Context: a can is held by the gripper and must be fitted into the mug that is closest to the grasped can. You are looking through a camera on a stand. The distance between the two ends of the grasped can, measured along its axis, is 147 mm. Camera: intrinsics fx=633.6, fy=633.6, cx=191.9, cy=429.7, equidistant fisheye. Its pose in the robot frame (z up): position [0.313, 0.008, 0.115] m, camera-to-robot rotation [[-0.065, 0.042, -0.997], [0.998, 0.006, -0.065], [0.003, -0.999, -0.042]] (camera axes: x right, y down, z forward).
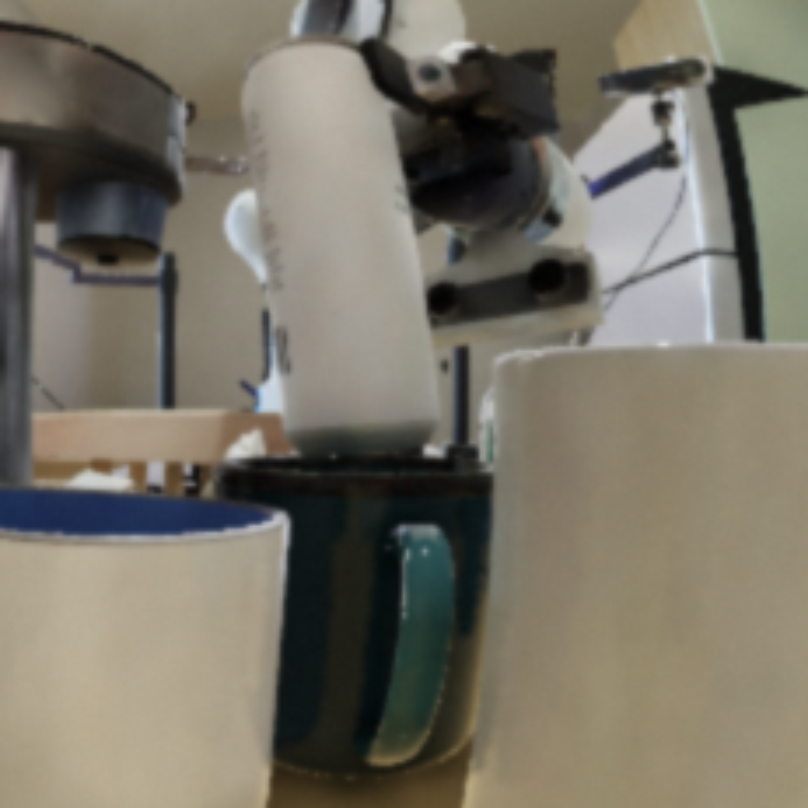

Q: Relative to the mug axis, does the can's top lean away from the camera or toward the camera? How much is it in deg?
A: away, 2 deg
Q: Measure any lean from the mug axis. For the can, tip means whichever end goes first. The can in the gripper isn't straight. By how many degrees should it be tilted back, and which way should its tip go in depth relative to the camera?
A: 2°, tip away from the camera
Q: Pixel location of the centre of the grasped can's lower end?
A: (364, 450)
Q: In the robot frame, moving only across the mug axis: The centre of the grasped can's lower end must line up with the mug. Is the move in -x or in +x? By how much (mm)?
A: Unclear from this view: probably between 12.0 mm -x and 11.0 mm +x. A closer look or another angle would help.
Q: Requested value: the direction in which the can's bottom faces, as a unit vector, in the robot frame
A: [0.05, 0.08, -0.99]
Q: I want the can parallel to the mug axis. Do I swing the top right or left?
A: right
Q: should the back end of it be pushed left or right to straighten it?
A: right
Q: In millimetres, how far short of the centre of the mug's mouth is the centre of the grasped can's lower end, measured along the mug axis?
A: 4.6 mm
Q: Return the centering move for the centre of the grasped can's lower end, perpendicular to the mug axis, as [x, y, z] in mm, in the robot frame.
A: [-0.2, -0.7, 0.0]
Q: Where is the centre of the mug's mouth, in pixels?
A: (361, 463)
